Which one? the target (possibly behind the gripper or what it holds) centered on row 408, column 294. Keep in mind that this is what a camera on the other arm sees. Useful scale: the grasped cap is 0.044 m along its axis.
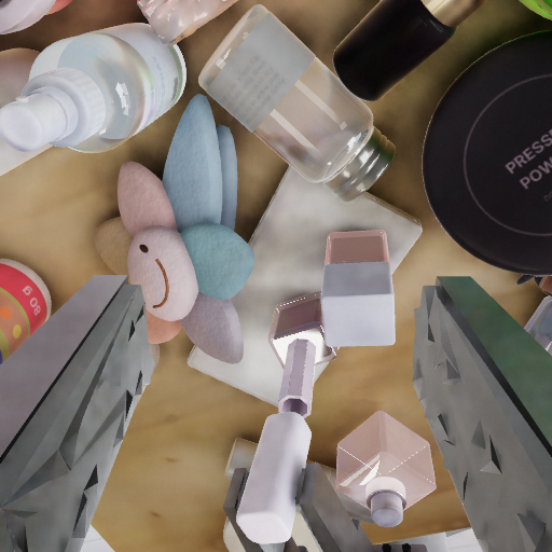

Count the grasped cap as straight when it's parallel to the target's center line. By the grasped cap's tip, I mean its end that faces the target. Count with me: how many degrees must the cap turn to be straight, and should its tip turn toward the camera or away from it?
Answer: 3 degrees, away from the camera.

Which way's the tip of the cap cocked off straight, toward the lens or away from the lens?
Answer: Toward

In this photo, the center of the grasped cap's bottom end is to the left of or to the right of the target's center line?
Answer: Left

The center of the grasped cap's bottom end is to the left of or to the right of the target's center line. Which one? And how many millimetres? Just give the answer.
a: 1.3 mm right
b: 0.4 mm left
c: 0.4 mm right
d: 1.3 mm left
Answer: d

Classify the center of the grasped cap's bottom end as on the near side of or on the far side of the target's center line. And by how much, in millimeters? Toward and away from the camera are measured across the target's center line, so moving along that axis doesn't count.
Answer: Near side, 4.0 mm

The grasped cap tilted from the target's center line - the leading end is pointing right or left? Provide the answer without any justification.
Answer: Right

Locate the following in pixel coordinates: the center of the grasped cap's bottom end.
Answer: (288, 427)

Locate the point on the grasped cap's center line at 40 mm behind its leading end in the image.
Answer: (265, 519)

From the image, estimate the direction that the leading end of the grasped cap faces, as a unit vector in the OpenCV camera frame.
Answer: [0.21, -0.52, 0.83]

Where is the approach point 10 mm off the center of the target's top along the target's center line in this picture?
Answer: (292, 425)

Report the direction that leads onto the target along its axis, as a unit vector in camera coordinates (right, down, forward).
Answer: [0.12, -0.48, 0.87]

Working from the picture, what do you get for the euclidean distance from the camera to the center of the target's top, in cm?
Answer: 23.2 cm

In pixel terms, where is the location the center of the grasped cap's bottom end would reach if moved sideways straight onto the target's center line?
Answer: (290, 435)

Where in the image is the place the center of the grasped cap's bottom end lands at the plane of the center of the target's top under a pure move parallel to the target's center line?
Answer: (292, 400)
